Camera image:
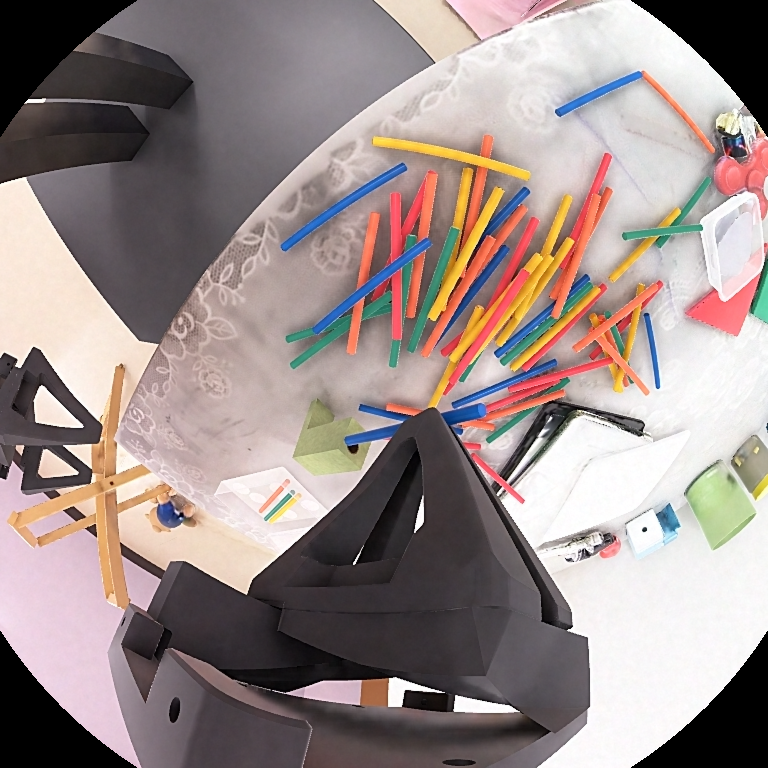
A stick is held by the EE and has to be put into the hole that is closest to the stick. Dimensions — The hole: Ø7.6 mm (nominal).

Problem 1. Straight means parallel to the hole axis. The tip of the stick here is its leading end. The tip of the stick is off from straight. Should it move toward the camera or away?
toward
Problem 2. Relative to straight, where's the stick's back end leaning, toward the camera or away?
It's leaning toward the camera.
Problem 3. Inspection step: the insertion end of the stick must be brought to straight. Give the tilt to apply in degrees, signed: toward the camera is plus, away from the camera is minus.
12°
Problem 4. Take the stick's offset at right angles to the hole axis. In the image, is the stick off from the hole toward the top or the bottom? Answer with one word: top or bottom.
top
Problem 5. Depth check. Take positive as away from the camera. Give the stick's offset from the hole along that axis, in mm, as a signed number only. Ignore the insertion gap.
-6.1
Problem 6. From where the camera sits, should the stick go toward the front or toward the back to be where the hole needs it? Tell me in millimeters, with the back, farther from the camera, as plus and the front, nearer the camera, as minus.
+6.1 mm
